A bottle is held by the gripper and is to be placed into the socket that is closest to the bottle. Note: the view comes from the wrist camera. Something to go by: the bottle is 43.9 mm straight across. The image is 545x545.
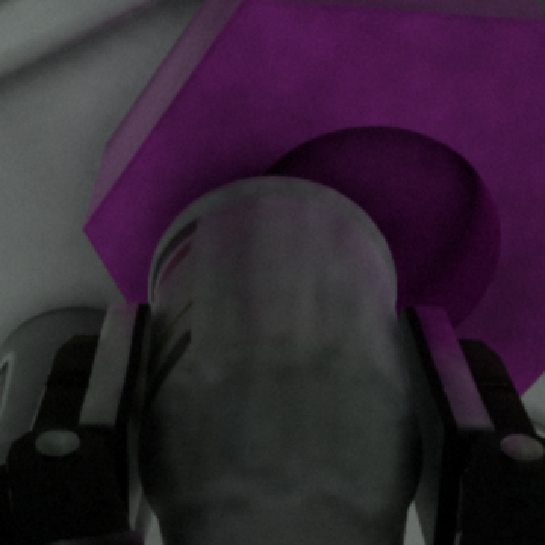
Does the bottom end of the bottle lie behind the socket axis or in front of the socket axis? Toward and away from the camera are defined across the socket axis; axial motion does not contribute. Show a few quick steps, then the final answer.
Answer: Leading end at (272, 286), socket at (366, 249)
Gap along the axis ≈ 5.9 mm
Pushed straight in, it lands at (271, 269)
Its miss has a component of 7.6 px away from the viewer
Scale that way ≈ 4.78 px/mm
Offset = 7.6 / 4.78 = 1.6 mm
Answer: Behind
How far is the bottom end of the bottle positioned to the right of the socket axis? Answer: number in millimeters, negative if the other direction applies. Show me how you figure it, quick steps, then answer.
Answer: Leading end at (272, 286), socket at (366, 249)
Gap along the axis ≈ 5.9 mm
Pushed straight in, it lands at (271, 269)
Its miss has a component of 97.5 px to the left
Scale that way ≈ 5.47 px/mm
Offset = 97.5 / 5.47 = 17.8 mm
Answer: -17.8
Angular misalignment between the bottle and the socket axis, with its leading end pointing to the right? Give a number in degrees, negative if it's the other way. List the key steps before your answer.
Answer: Leading end at (272, 286)
50 mm back along its center line: (280, 461)
If it were straight, that would be at (282, 470)
The difference has a component of 0.5 px to the left
At about 7.26 px/mm, that's 0.5 / 7.26 = 0.1 mm
Its rear end leans asin(0.1 / 50) = 0° that way
Answer: 0
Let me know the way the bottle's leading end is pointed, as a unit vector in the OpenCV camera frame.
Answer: [0.00, -0.39, 0.92]
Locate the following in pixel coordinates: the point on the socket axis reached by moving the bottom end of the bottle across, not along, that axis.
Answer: (370, 265)
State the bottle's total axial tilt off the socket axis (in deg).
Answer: 2
